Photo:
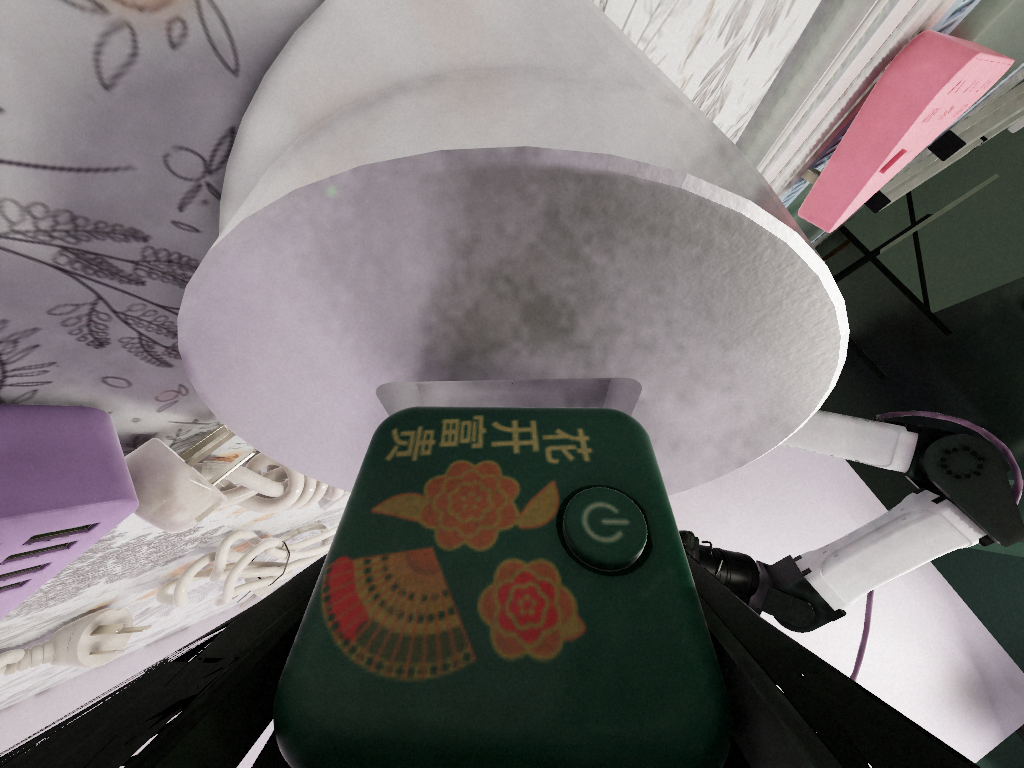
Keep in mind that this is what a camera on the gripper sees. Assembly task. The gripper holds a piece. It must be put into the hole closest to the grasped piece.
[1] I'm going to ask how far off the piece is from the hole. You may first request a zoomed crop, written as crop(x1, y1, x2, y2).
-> crop(210, 168, 810, 768)
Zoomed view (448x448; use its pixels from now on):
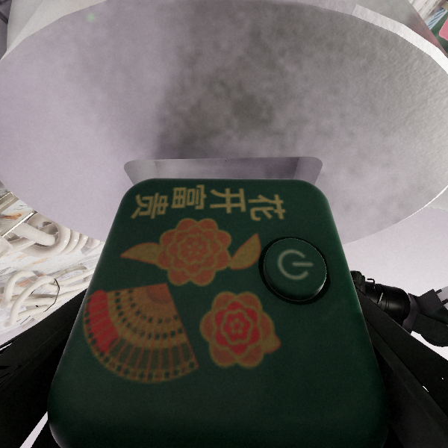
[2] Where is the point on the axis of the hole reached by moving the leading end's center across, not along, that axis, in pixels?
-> x=225, y=226
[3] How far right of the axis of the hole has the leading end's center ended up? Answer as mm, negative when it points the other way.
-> 0
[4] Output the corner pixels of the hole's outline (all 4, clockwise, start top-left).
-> x=118, y=160, x=326, y=156, x=293, y=232, x=163, y=233
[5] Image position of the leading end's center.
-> x=226, y=228
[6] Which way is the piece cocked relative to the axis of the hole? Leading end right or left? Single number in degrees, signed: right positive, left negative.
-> 1
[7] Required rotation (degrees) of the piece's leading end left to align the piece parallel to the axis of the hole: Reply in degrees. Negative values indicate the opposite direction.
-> 1
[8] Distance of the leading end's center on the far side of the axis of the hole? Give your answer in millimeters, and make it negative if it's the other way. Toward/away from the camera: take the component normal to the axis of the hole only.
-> 1
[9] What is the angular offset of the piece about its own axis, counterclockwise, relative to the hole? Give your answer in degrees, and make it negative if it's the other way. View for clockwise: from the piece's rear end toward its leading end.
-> -1
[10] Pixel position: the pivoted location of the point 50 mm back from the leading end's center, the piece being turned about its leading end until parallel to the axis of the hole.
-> x=225, y=415
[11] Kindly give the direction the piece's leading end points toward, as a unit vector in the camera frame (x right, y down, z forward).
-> [0.03, -0.68, 0.73]
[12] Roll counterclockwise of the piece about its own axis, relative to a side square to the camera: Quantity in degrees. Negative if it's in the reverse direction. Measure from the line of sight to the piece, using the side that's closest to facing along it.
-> 2
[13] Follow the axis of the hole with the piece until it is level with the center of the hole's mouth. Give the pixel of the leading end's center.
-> x=226, y=205
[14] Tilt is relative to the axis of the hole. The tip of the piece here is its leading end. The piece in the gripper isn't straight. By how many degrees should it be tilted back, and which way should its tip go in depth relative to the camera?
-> 13°, tip toward the camera
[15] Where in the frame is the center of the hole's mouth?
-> x=225, y=204
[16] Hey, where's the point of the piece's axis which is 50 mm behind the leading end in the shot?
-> x=220, y=416
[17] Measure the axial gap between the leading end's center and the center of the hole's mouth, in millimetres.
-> 9 mm
